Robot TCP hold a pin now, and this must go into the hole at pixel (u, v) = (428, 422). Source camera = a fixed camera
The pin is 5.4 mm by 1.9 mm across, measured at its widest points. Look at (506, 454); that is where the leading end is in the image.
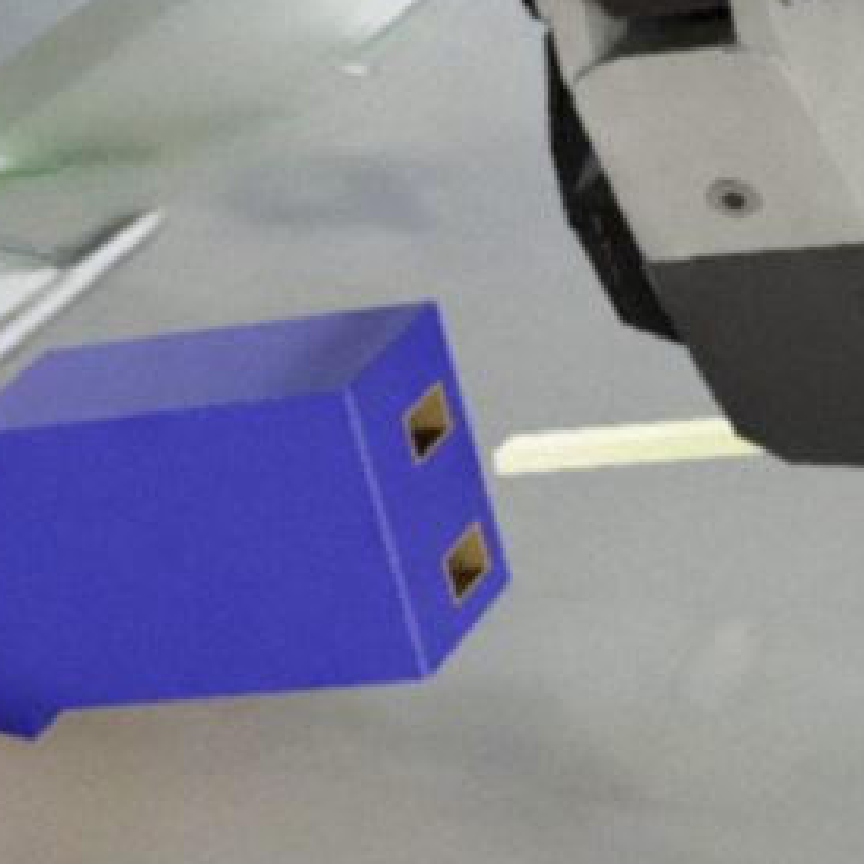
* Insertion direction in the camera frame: [-0.85, 0.07, 0.52]
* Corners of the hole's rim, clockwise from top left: (437, 384), (449, 426), (418, 460), (406, 418)
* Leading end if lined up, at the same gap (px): (453, 419)
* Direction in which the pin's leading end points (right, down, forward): [-0.86, 0.05, 0.51]
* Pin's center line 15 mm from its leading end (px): (661, 441)
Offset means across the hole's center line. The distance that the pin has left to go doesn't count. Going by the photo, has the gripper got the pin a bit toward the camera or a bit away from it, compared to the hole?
A bit away from the camera, 10.3 mm.
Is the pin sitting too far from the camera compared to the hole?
Yes
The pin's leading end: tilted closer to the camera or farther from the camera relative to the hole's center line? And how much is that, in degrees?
Closer, 1 degree
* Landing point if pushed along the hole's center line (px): (481, 457)
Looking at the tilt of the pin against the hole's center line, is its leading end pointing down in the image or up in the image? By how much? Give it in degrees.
Up, 1 degree
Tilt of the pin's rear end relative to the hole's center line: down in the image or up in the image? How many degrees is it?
Down, 1 degree
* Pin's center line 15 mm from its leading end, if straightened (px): (660, 437)
